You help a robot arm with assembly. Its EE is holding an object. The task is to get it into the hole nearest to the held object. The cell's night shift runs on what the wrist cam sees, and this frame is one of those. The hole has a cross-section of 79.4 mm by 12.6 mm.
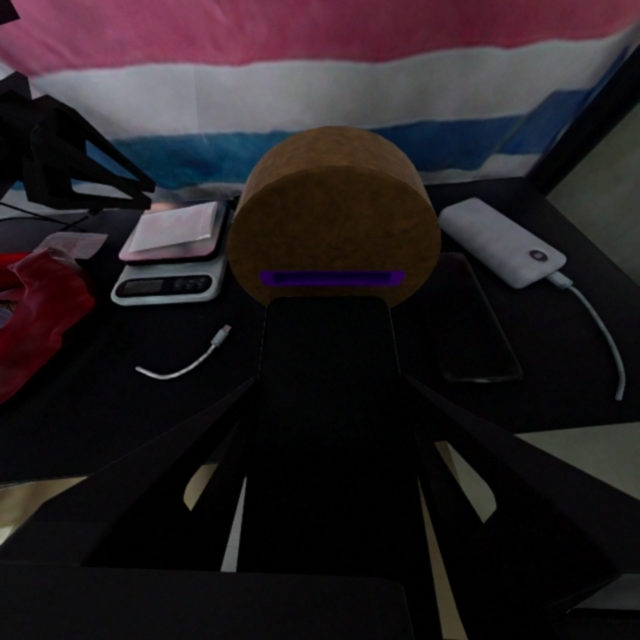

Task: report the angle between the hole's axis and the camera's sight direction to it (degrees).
50.4°
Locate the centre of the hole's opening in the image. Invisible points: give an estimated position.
[331, 278]
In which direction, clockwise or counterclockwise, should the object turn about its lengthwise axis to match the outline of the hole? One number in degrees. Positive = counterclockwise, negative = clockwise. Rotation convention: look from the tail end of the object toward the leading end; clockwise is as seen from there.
-0.1
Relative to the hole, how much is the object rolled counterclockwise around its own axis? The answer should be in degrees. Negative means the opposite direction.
+0.1
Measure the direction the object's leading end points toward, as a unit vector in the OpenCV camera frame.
[-0.01, -0.92, 0.39]
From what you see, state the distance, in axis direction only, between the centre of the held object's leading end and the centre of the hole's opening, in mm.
15.2 mm
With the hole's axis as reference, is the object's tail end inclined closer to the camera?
no
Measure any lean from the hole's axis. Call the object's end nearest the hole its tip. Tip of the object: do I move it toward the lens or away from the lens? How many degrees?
Away from the lens, 4.7°
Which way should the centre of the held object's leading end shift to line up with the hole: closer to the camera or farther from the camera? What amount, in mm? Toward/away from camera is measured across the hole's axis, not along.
closer, 0.5 mm
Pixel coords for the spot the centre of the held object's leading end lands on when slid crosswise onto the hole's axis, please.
[331, 297]
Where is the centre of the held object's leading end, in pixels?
[326, 298]
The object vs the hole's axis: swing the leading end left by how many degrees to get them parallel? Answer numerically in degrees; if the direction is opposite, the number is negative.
-0.9
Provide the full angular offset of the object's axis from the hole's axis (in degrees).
4.8°
